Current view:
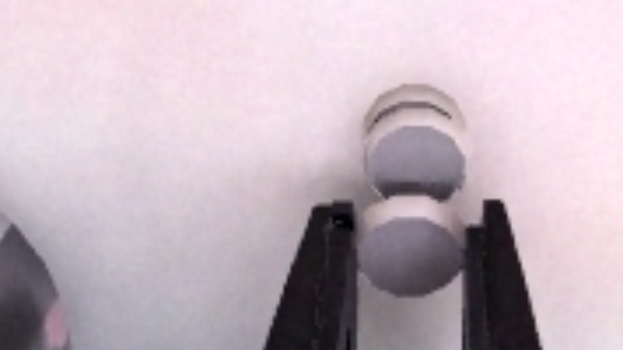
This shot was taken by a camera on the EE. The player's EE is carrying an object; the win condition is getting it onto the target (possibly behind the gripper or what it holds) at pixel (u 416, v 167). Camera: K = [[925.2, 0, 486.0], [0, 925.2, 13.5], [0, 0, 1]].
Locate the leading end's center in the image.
x=410, y=235
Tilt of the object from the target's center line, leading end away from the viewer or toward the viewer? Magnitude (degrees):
5° toward
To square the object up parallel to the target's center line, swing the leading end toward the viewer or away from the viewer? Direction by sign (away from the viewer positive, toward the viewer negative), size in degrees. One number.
+5
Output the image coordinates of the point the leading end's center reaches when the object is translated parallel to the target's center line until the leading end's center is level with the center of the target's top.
x=413, y=202
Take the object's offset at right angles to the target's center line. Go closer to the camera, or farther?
Closer.
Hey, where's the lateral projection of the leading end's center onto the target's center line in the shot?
x=414, y=199
